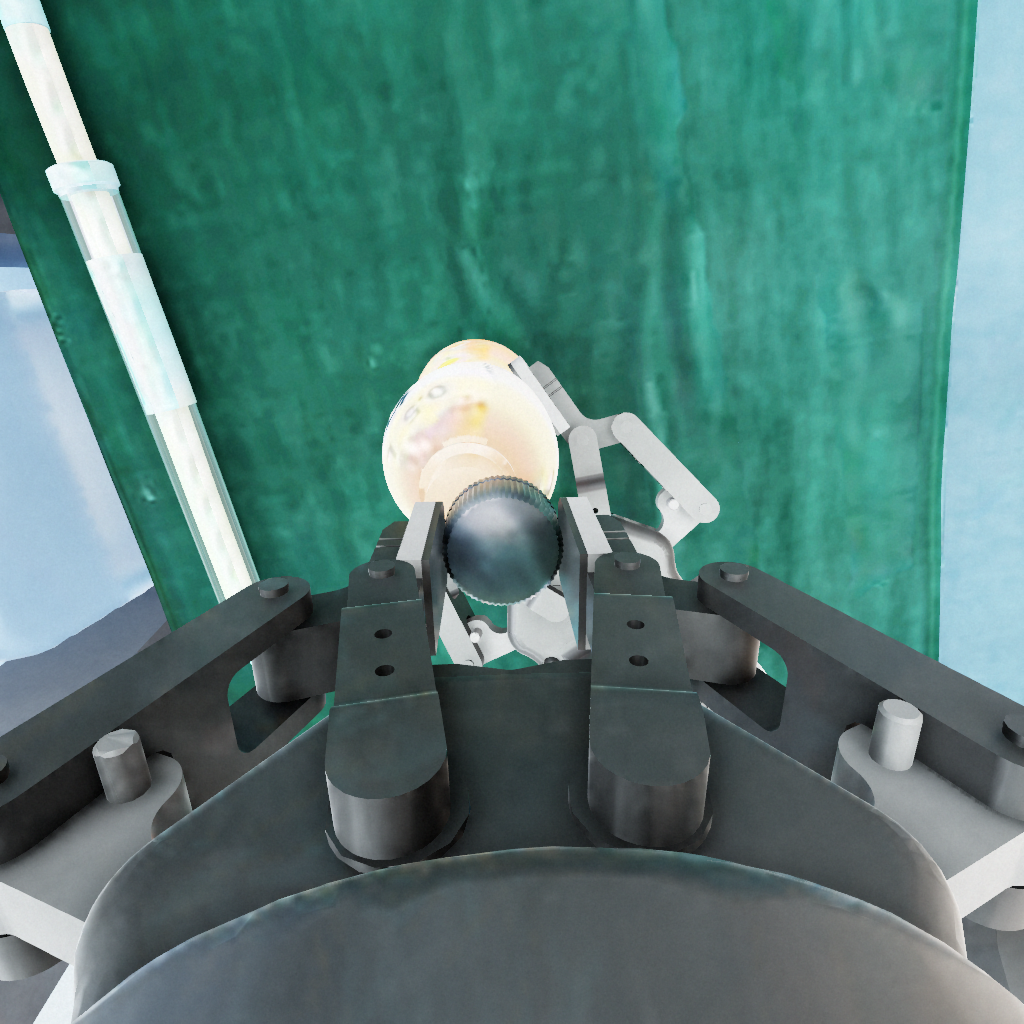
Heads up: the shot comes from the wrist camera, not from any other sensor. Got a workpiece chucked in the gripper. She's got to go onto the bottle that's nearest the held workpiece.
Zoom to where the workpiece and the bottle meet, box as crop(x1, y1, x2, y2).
crop(350, 380, 620, 650)
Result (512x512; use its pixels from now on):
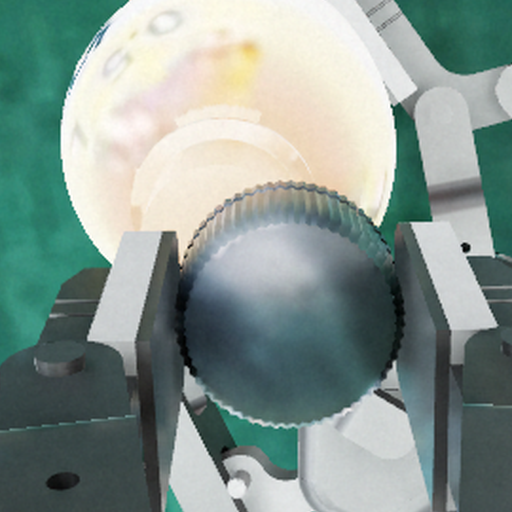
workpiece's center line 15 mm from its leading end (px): (290, 320)
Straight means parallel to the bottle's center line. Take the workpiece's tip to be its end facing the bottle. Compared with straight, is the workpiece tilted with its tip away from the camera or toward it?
It's tilted with its tip away from the camera.
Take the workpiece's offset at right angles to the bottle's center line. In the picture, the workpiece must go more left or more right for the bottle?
More left
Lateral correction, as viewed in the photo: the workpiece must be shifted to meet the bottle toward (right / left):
Left
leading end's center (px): (287, 285)
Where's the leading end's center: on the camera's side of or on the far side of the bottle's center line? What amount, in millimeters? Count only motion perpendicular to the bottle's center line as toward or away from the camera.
camera's side, 0.4 mm
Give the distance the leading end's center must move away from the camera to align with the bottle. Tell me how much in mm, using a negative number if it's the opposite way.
0.4
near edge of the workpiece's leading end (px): (290, 179)
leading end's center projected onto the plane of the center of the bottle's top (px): (285, 242)
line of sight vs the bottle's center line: 19°
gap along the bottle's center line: 18.3 mm
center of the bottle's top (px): (221, 243)
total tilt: 4°
